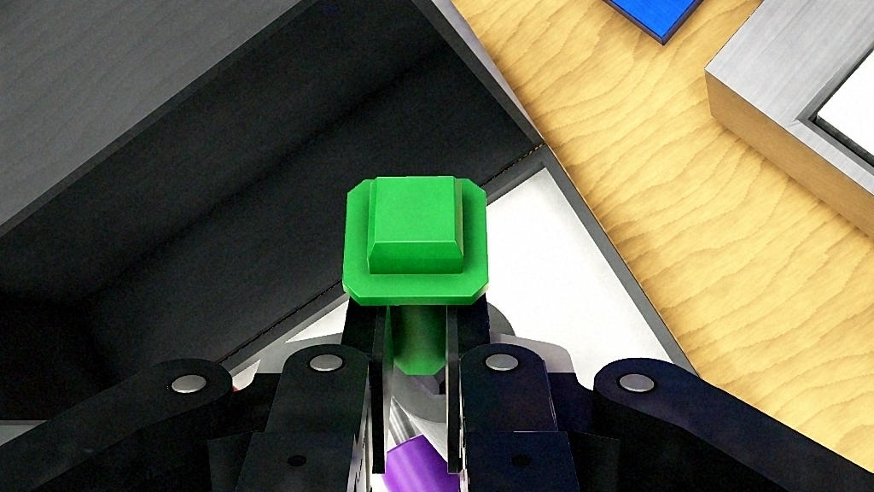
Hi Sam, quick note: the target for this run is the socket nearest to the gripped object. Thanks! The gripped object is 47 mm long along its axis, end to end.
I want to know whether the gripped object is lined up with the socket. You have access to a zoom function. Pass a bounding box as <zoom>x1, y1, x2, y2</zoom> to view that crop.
<zoom>250, 170, 500, 420</zoom>
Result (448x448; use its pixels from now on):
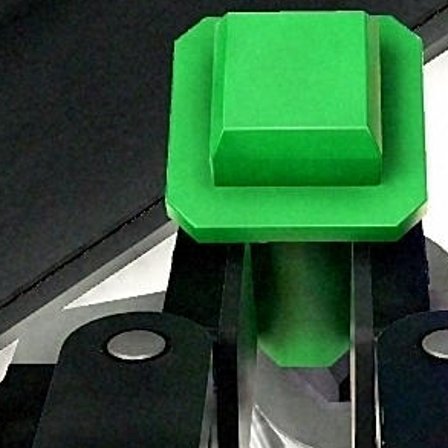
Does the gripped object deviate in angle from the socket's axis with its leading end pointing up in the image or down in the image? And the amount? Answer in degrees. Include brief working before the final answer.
Leading end at (305, 314)
30 mm back along its center line: (299, 168)
If it were straight, that would be at (235, 206)
The difference has a component of 35.2 px up in the image
At about 9.55 px/mm, that's 35.2 / 9.55 = 3.7 mm
Its tail end leans asin(3.7 / 30) = 7° that way, so its leading end points down in the image
Answer: down, 7 degrees
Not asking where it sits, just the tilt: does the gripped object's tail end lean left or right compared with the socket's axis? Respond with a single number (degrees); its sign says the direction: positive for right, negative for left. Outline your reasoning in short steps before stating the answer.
Leading end at (305, 314)
30 mm back along its center line: (299, 168)
If it were straight, that would be at (235, 206)
The difference has a component of 61.9 px right
At about 10.22 px/mm, that's 61.9 / 10.22 = 6.1 mm
Its tail end leans asin(6.1 / 30) = 12° that way, so its leading end points left
Answer: 12
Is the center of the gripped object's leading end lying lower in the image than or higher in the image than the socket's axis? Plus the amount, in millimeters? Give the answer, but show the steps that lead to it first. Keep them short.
Leading end at (305, 314), socket at (357, 333)
Gap along the axis ≈ 13.3 mm
Pushed straight in, it lands at (331, 353)
Its miss has a component of 17.4 px down in the image
Scale that way ≈ 8.13 px/mm
Offset = 17.4 / 8.13 = 2.1 mm
Answer: lower, 2.1 mm
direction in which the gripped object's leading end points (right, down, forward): [0.01, 0.55, 0.84]
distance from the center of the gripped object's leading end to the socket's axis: 3.8 mm
